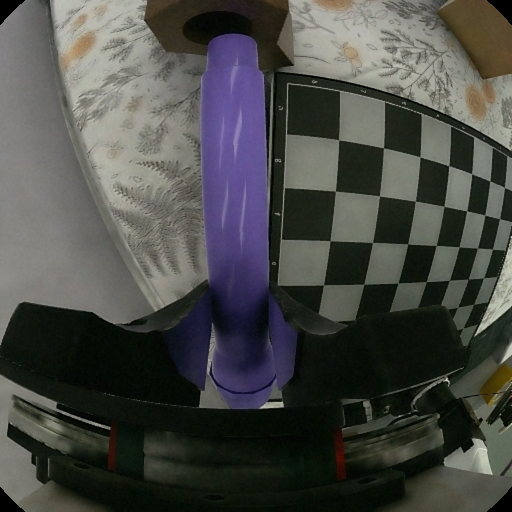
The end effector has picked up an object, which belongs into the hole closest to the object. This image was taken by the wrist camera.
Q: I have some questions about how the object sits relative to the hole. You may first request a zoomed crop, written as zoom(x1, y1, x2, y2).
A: zoom(70, 0, 350, 280)
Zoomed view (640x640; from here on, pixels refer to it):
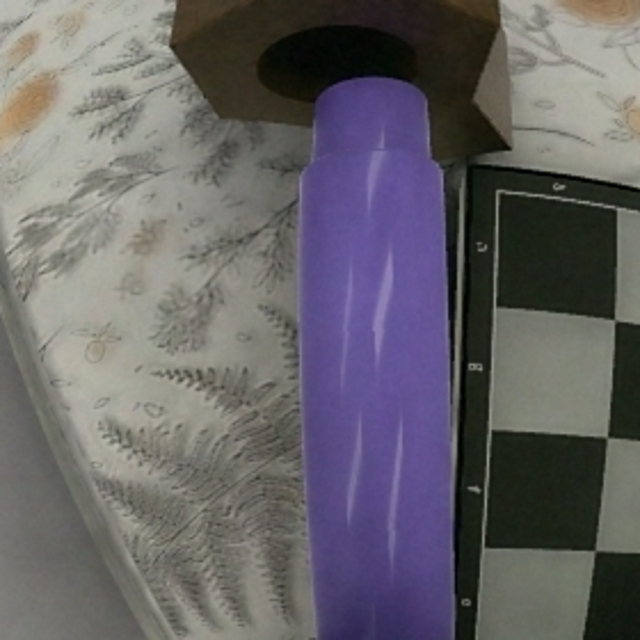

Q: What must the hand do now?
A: Move the object 7 mm left and 6 mm towards the camera. Then push it straight in.
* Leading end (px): (371, 101)
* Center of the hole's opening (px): (338, 68)
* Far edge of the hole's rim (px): (339, 103)
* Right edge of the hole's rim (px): (419, 68)
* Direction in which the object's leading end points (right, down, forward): [-0.02, -0.94, -0.35]
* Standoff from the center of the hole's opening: 6 mm
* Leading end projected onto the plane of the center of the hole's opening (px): (371, 81)
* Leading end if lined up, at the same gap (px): (337, 89)
